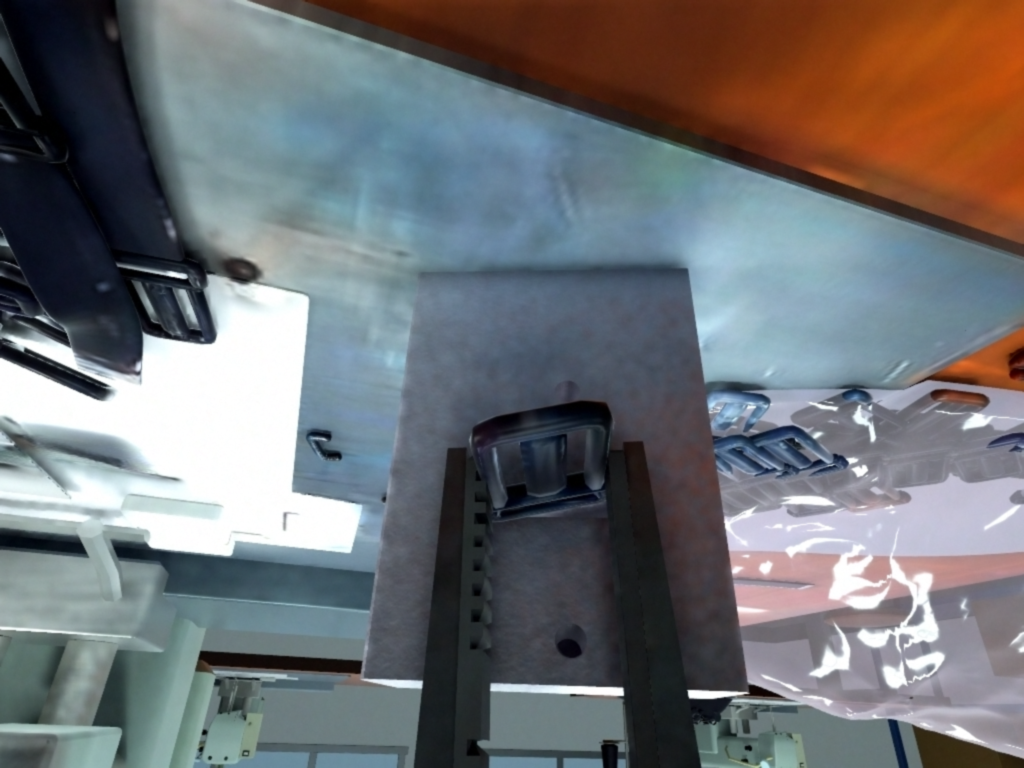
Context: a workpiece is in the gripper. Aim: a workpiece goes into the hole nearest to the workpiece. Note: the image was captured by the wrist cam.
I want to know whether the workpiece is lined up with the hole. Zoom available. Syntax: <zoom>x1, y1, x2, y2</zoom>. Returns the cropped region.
<zoom>400, 320, 760, 680</zoom>
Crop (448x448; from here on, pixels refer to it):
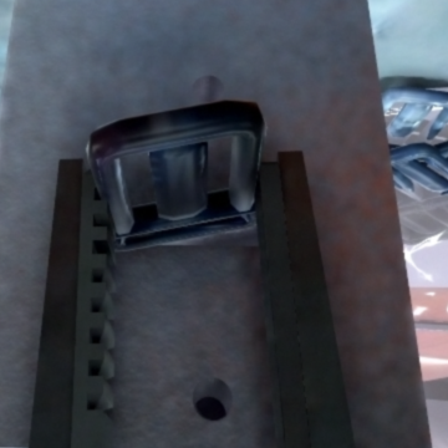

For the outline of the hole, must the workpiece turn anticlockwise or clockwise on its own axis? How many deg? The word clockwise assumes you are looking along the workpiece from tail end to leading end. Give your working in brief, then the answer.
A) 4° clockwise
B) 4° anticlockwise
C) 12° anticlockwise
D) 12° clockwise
Across its leading end, its midline runs from [107, 246] to [259, 217]
Matched to the hole, that would run from [106, 231] to [261, 232]
So it's rolled about 12° anticlockwise
Answer: D

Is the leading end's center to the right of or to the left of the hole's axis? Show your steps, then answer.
Leading end at [183, 231], hole at [210, 227]
Gap along the axis ≈ 3.5 mm
Pushed straight in, it lands at [183, 237]
Its miss has a component of 26.4 px to the left
Scale that way ≈ 5.53 px/mm
Offset = 26.4 / 5.53 = 4.8 mm
Answer: left

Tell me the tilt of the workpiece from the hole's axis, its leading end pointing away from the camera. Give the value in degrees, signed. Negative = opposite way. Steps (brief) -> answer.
If it were straight, the workpiece would be seen about 18° from end-on
It's seen about 19° from end-on
Its tail end leans 19 - 18 = 1° further from the camera, so its leading end points nearer to the camera
Answer: -1

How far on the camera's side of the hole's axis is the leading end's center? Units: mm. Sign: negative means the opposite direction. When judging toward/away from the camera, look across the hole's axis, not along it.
+2.0

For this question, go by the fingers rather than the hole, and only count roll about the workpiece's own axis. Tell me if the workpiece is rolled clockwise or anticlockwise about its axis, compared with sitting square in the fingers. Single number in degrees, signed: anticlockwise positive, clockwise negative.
+9

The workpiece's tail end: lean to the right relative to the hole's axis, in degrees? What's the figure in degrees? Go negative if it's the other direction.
-1

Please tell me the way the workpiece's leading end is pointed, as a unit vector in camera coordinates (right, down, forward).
[0.08, 0.50, 0.86]

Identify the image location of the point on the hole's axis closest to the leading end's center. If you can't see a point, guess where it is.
[210, 221]

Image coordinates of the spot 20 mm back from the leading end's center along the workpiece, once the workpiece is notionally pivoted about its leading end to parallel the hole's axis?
[182, 190]
